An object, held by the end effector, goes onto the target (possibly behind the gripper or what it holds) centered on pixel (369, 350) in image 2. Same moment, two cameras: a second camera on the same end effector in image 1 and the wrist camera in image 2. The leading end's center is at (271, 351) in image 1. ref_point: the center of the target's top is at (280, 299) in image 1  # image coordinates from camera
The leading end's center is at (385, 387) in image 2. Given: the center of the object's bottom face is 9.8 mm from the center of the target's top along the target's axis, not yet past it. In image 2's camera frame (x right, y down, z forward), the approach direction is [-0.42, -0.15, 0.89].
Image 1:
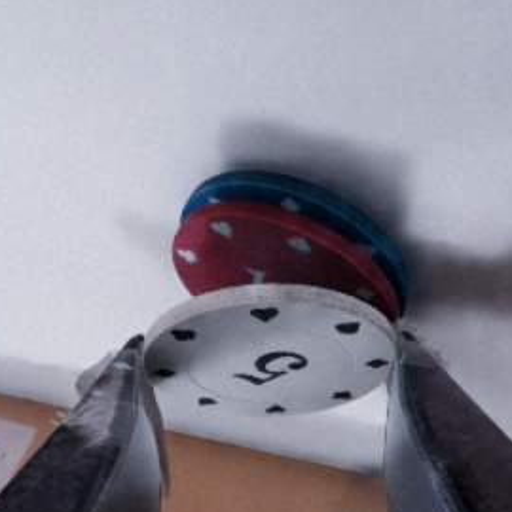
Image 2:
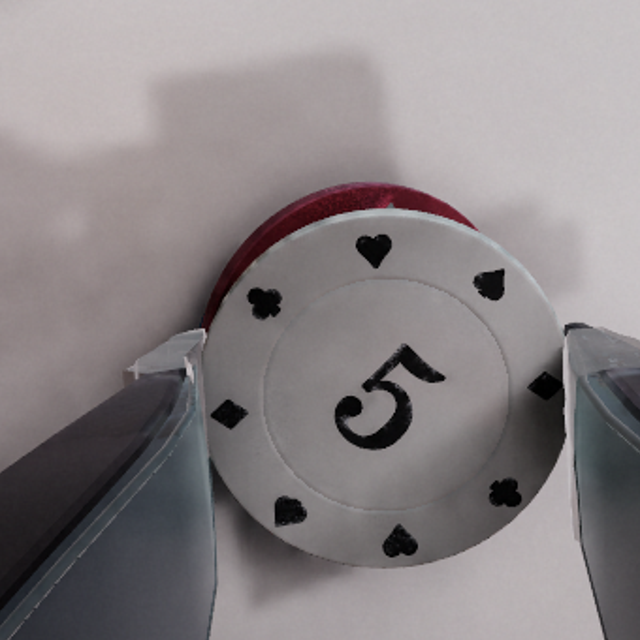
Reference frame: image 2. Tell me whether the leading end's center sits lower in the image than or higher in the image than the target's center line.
Lower
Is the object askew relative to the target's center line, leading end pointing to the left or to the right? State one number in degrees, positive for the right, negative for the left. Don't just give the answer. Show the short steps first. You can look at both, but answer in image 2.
Leading end at (385, 387)
10 mm back along its center line: (387, 426)
If it were straight, that would be at (428, 420)
The difference has a component of 37.8 px to the left
At about 9.49 px/mm, that's 37.8 / 9.49 = 4.0 mm
Its rear end leans asin(4.0 / 10) = 24° that way, so its leading end points to the right
Answer: 24
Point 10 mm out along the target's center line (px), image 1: (256, 349)
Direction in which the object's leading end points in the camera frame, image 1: [-0.05, -0.90, 0.44]
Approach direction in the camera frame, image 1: [0.35, -0.83, 0.43]
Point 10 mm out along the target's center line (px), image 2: (406, 378)
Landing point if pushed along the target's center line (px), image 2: (350, 360)
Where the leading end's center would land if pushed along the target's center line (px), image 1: (294, 302)
